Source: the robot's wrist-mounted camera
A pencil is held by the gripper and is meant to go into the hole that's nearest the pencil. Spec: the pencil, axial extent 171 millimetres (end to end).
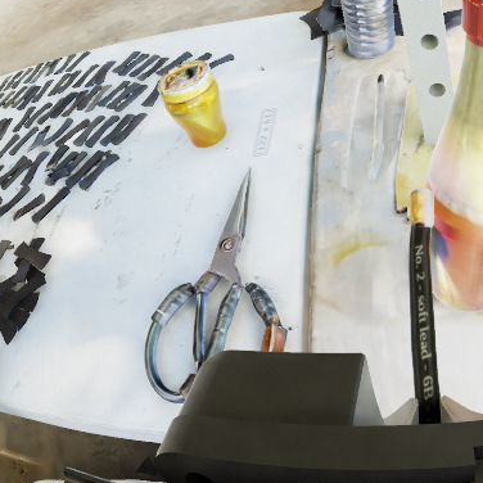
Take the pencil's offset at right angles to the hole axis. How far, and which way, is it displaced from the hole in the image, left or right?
8 mm left
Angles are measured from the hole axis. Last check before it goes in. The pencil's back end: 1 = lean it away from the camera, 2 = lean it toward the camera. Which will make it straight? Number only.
1
